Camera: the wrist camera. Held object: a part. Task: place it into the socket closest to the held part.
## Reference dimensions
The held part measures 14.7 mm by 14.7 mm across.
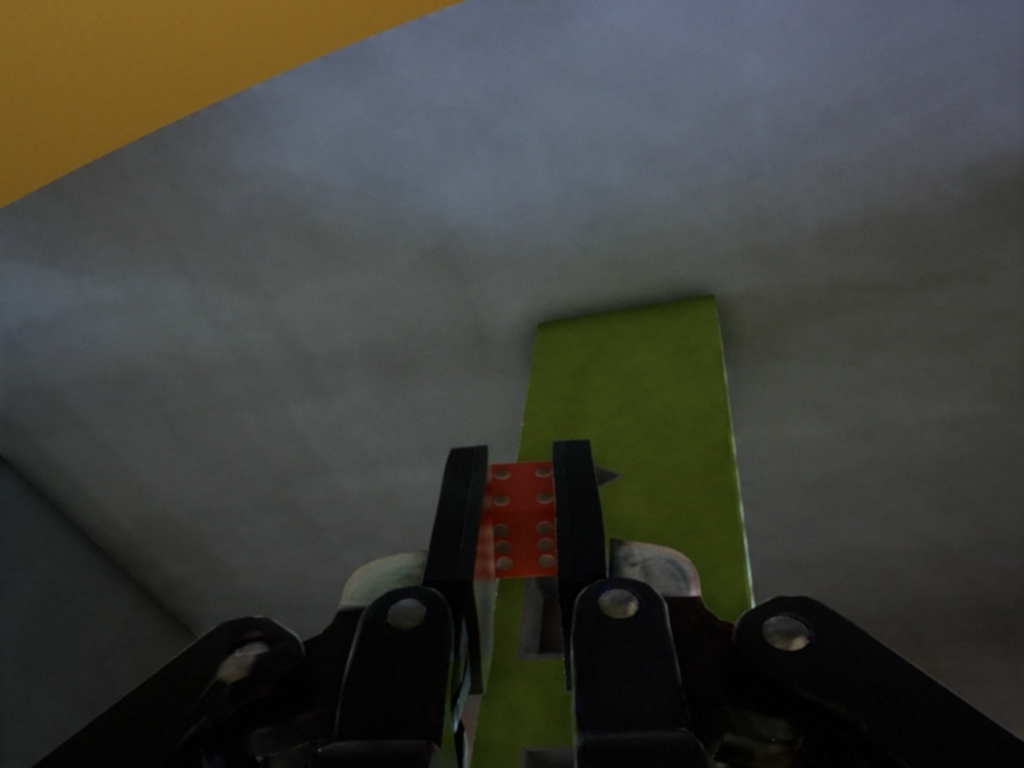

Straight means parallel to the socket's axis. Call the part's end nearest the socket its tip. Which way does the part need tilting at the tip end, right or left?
Right
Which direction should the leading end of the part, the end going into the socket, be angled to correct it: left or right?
right
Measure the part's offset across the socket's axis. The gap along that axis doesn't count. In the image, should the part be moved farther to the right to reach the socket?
Yes
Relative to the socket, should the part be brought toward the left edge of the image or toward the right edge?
It should be brought toward the right edge.
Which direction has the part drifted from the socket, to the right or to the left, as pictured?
It has drifted to the left.
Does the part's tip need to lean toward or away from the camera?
It needs to lean away from the camera.
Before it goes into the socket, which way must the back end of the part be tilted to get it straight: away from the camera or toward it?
The back end must be tilted 6.7° toward the camera.
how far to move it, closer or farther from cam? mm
closer, 5 mm
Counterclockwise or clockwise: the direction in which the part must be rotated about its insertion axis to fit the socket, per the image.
clockwise
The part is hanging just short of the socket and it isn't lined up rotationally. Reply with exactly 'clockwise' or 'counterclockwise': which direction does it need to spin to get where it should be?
clockwise
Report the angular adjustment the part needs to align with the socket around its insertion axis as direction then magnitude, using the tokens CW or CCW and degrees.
CW 9.2
